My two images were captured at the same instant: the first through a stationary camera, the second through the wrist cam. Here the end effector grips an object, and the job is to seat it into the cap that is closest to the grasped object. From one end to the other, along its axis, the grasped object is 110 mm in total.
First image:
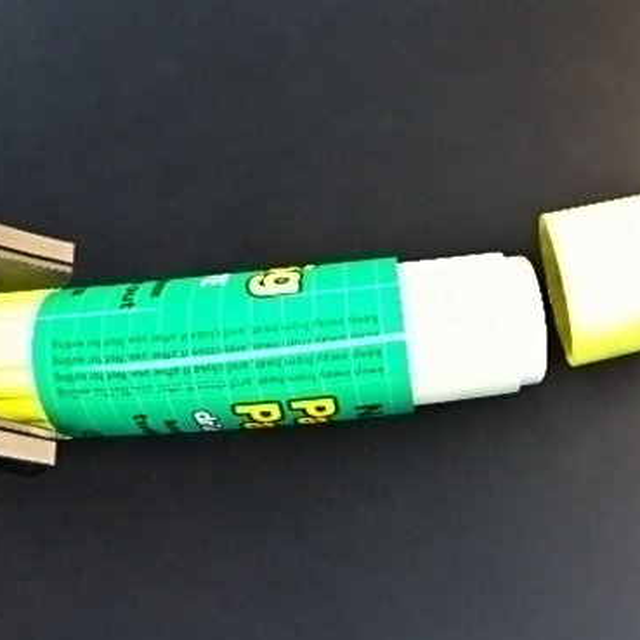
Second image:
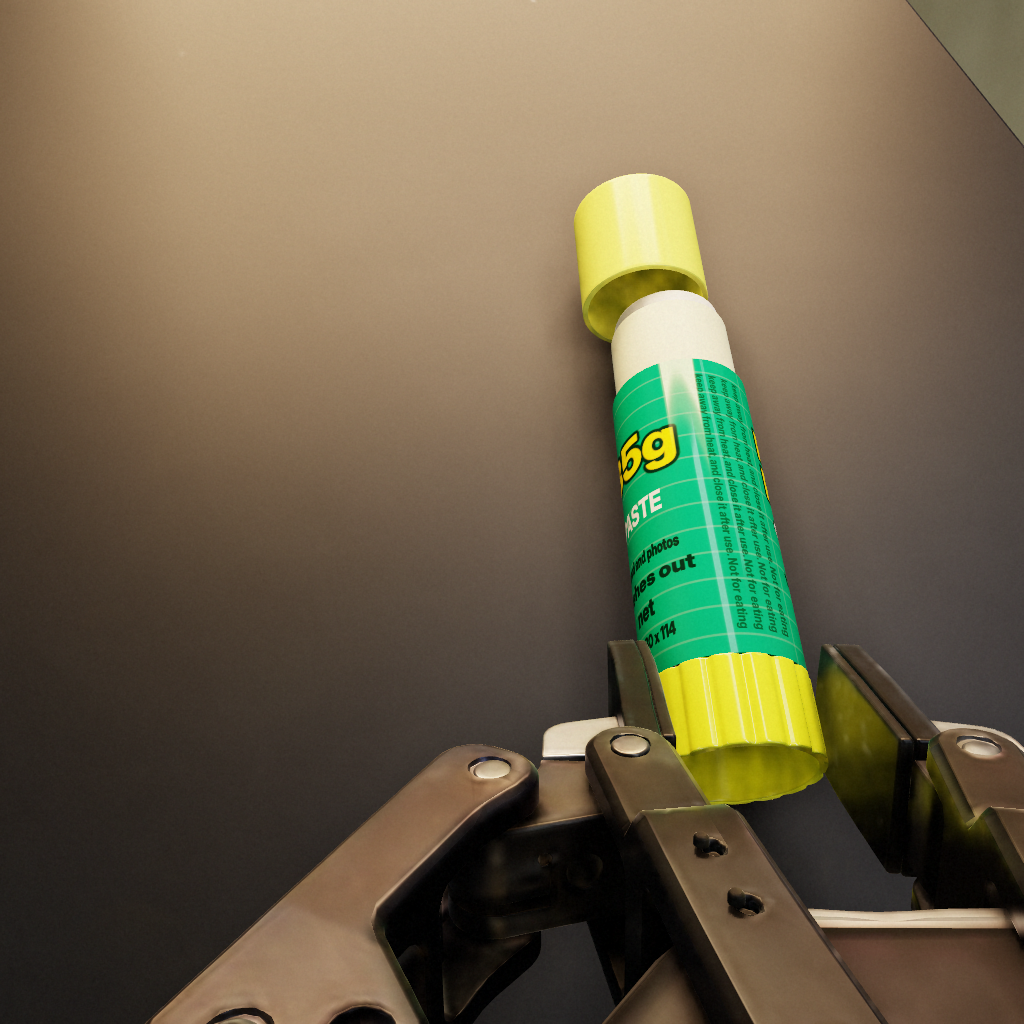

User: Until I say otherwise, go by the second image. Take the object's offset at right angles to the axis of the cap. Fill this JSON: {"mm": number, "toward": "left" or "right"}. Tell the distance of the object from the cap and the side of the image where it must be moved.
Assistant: {"mm": 4.1, "toward": "left"}
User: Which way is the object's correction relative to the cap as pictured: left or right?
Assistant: Left
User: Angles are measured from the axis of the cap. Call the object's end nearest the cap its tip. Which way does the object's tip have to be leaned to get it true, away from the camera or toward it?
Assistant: Toward
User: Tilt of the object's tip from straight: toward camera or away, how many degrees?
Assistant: Away, 9°
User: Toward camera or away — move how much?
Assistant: 1.7 mm toward the camera.
